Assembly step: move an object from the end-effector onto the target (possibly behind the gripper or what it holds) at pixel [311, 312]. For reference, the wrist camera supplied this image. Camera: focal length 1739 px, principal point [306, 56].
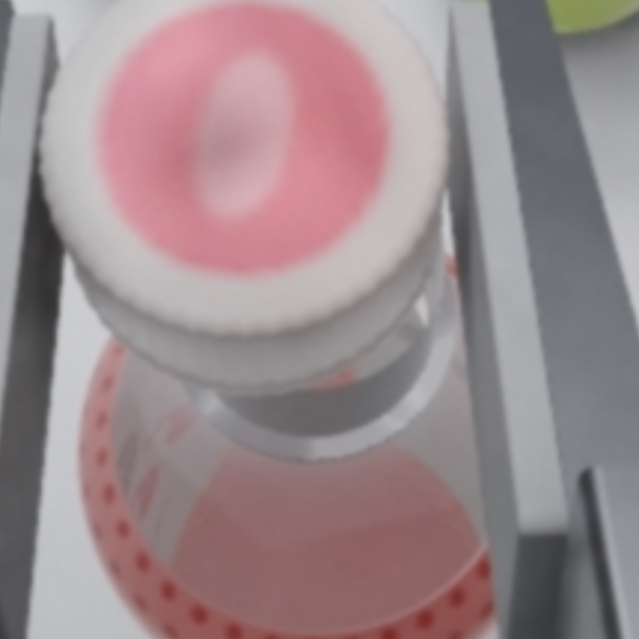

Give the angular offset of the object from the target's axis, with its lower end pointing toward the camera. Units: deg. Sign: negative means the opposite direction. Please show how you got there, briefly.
If it were straight, the object would be seen about 22° from end-on
It's seen about 18° from end-on
Its rear end leans 22 - 18 = 4° toward the camera, so its lower end points away from the camera
Answer: -4
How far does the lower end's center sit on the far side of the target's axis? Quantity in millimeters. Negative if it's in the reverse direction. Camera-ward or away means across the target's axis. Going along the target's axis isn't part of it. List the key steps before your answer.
Lower end at [254, 210], target at [311, 312]
Gap along the axis ≈ 42.2 mm
Pushed straight on, it lands at [270, 363]
Its miss has a component of 48.1 px toward the camera
Scale that way ≈ 9.34 px/mm
Offset = 48.1 / 9.34 = 5.1 mm
Answer: -5.1
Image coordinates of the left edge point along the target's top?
[163, 322]
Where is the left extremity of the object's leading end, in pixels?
[66, 224]
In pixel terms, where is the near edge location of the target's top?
[321, 459]
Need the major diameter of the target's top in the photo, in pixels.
294 px
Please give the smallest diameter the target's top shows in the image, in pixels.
279 px
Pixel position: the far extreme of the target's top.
[300, 176]
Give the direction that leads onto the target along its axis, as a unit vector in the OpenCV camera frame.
[0.01, 0.45, 0.89]
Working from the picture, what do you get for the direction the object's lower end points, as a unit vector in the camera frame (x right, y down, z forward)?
[0.01, 0.39, 0.92]
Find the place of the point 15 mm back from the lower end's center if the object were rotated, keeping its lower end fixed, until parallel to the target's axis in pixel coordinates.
[246, 134]
